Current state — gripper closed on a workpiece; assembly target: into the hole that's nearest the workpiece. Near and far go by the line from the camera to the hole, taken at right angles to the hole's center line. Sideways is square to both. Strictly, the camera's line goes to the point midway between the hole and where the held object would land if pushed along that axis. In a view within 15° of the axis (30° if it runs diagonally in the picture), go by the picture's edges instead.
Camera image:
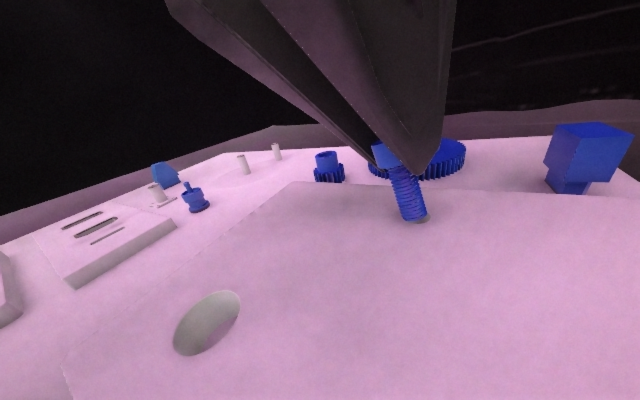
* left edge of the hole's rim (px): (402, 214)
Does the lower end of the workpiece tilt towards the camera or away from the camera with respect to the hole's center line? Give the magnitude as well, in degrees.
towards, 5 degrees
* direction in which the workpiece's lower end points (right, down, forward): [0.40, 0.88, 0.28]
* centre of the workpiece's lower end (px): (414, 215)
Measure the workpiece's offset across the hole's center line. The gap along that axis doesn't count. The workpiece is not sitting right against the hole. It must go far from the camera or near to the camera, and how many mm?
Far from the camera, by 3.8 mm.
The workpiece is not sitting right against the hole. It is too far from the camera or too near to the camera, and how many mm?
Too near to the camera, by 3.8 mm.
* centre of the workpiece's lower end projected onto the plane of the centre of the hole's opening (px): (414, 221)
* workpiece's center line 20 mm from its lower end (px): (397, 161)
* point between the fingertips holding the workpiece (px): (407, 158)
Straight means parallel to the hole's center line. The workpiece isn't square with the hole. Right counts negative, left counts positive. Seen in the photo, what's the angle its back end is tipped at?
15°
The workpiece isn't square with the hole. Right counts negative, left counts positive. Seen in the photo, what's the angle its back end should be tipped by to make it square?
-15°
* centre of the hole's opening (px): (416, 215)
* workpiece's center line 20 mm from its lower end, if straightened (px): (416, 160)
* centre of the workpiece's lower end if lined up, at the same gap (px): (416, 209)
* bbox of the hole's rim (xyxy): [402, 208, 430, 223]
